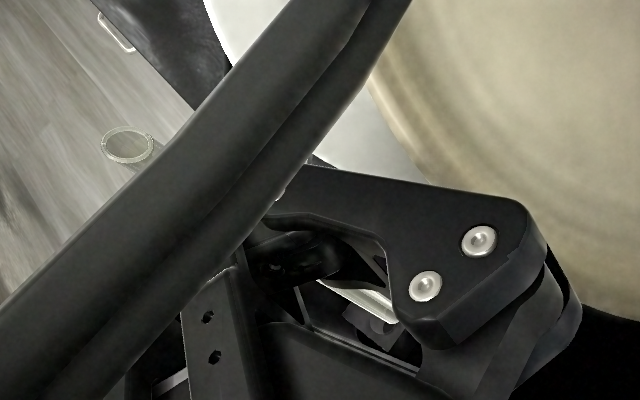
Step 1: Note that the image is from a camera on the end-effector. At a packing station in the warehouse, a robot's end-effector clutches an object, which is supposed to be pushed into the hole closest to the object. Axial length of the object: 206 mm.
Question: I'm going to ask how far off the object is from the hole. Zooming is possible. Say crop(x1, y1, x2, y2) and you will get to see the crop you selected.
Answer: crop(340, 270, 440, 370)
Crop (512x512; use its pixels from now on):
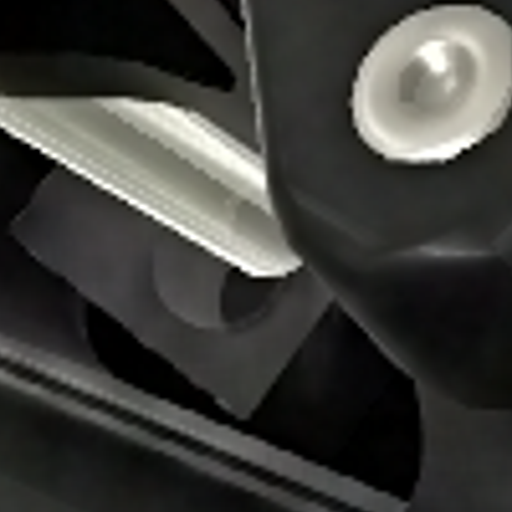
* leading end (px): [271, 226]
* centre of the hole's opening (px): [220, 260]
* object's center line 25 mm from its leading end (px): [185, 171]
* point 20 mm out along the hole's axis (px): [150, 216]
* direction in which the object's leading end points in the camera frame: [0.41, 0.35, 0.84]
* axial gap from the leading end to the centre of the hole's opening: 8 mm
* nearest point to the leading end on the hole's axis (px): [194, 244]
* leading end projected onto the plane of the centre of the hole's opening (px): [295, 242]
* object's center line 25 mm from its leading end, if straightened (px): [184, 167]
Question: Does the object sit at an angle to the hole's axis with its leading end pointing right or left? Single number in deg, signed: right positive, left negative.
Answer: 0
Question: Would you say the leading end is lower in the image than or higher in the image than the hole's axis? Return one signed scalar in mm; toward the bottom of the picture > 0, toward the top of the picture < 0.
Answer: -1
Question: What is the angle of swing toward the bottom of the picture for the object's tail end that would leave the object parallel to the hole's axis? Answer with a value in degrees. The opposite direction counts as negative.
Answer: -1
